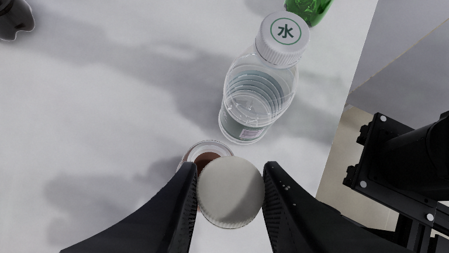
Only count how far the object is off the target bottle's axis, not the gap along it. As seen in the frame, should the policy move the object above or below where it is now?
Above
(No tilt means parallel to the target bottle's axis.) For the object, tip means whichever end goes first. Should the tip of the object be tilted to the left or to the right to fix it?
The tip should be tilted to the left.
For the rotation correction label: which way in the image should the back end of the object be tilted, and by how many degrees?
Right, 3.6°
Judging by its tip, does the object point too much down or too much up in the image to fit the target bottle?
down
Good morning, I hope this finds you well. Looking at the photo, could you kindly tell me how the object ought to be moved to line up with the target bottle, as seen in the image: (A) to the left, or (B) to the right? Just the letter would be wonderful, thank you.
A
